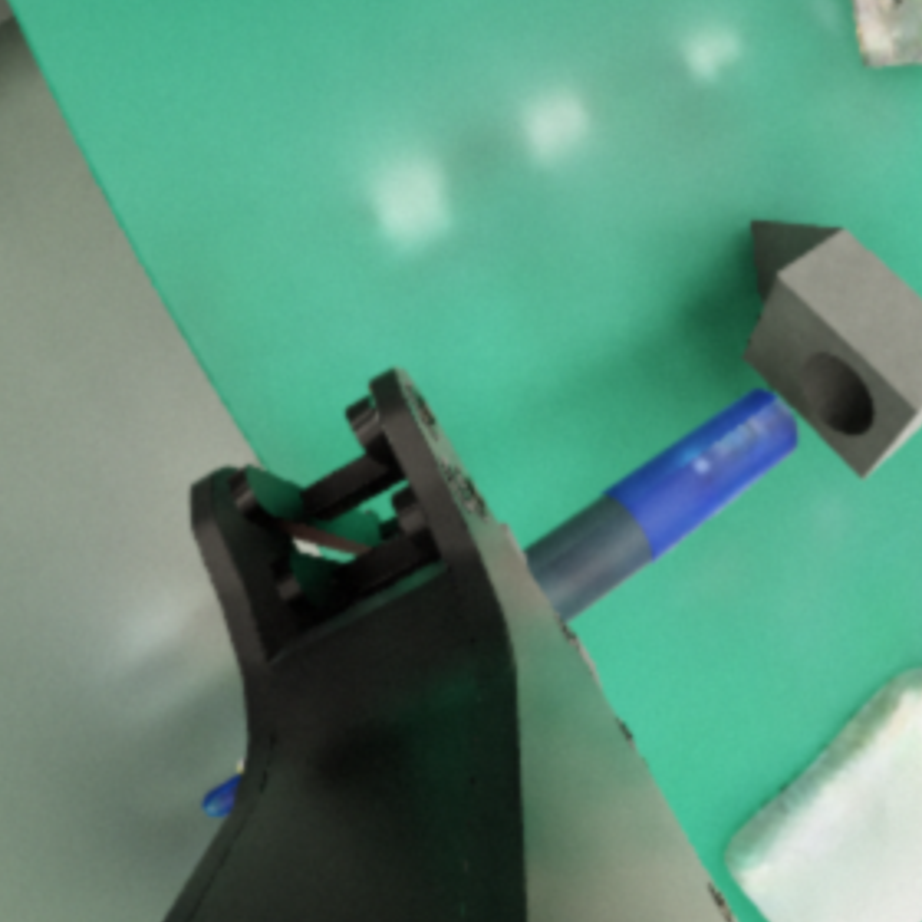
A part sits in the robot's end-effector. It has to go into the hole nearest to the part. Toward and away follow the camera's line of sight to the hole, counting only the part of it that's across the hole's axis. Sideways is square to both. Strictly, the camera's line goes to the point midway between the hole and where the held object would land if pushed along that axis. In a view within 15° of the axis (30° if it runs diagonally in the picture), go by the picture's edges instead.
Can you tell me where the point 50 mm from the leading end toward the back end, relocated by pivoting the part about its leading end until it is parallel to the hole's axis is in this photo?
(598, 552)
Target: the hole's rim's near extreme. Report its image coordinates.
(859, 375)
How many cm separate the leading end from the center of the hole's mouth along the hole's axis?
0.94 cm
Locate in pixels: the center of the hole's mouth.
(835, 394)
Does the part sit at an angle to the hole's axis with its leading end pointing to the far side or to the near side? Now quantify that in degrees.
near side, 1 deg
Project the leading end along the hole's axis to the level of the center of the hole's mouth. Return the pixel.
(802, 396)
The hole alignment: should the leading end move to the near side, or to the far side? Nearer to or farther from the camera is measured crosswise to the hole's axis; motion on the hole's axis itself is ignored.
near side
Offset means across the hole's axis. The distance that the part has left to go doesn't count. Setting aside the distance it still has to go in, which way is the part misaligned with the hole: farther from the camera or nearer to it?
Farther
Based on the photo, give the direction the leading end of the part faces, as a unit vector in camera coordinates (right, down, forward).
[0.79, -0.51, 0.34]
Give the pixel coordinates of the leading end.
(774, 418)
